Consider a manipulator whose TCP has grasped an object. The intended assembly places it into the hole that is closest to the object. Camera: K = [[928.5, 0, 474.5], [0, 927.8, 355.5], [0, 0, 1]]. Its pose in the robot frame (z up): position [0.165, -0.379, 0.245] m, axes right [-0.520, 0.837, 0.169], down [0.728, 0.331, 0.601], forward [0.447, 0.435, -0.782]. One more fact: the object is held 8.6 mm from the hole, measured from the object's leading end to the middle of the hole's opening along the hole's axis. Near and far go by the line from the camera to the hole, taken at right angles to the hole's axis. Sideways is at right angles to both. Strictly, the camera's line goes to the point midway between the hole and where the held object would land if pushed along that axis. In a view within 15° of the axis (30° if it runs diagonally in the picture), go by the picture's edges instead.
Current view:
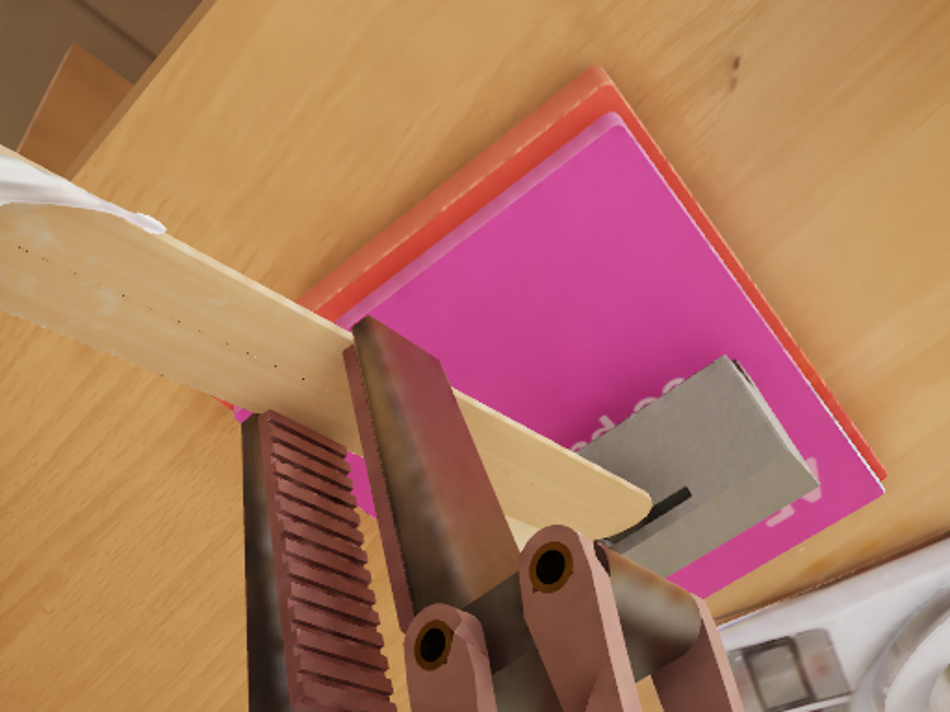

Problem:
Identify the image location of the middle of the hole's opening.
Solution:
(647,517)

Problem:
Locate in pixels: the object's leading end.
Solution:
(626,526)

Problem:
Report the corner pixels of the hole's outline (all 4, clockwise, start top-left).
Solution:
(602,537), (686,485), (693,496), (608,548)

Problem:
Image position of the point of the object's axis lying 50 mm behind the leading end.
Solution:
(522,476)

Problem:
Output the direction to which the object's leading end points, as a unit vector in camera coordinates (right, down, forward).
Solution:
[0.60, 0.36, 0.72]

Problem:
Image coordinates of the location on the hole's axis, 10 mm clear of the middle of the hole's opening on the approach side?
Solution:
(633,508)

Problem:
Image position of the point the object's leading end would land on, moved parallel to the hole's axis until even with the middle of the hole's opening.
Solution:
(638,533)

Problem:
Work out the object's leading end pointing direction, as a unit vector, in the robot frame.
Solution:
[0.27, 0.93, -0.24]

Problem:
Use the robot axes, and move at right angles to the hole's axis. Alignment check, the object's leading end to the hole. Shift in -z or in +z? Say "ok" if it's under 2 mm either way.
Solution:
-z

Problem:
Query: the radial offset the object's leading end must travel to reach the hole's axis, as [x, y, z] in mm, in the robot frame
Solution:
[-4.2, 0.8, -2.6]

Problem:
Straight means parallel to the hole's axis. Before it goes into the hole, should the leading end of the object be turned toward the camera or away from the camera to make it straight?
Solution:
away

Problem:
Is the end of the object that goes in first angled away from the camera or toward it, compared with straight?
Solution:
toward

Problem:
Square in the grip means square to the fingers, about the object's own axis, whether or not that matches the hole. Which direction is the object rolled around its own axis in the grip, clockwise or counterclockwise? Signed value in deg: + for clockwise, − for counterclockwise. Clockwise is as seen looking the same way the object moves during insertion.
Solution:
6

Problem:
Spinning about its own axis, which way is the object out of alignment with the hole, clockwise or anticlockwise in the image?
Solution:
It's out clockwise.

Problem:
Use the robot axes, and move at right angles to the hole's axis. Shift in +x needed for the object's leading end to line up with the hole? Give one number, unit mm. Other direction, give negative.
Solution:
-4

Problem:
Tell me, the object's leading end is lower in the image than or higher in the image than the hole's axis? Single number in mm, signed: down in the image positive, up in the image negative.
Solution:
5

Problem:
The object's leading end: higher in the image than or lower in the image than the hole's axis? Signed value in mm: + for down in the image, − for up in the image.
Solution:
5
